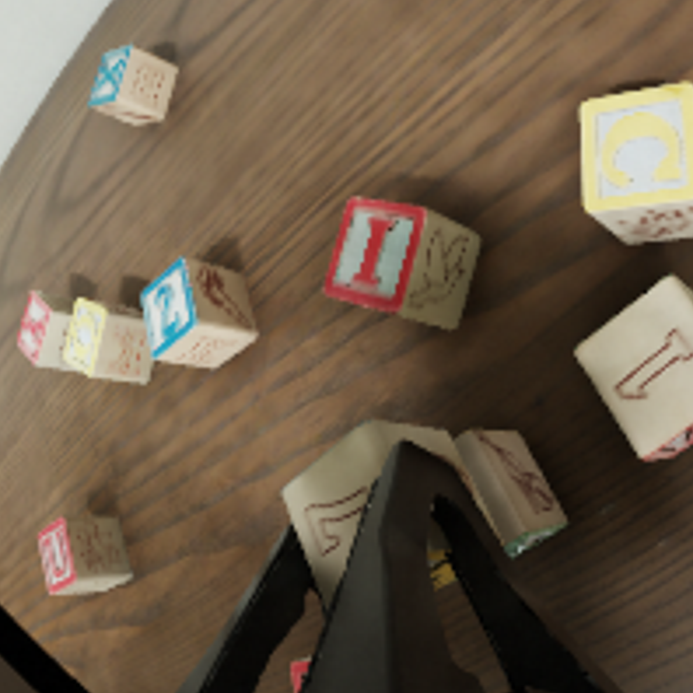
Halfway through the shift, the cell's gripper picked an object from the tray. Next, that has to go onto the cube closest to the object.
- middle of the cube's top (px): (450, 510)
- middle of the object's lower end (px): (432, 519)
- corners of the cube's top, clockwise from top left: (385, 486), (466, 428), (523, 536), (434, 587)
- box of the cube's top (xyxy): [385, 428, 523, 587]
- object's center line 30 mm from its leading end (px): (344, 520)
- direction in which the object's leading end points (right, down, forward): [0.60, 0.22, 0.77]
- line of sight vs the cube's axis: 32 degrees
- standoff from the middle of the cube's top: 11.6 mm
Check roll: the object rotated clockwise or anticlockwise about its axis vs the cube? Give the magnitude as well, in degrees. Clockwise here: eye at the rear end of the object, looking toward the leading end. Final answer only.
anticlockwise, 2 degrees
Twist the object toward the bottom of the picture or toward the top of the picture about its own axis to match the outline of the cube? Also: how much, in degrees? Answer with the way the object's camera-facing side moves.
down, 2 degrees
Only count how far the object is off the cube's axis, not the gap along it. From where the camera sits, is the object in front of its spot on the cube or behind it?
in front
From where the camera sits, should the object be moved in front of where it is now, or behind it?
behind
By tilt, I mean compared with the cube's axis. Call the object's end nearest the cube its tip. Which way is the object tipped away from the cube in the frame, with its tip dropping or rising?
dropping
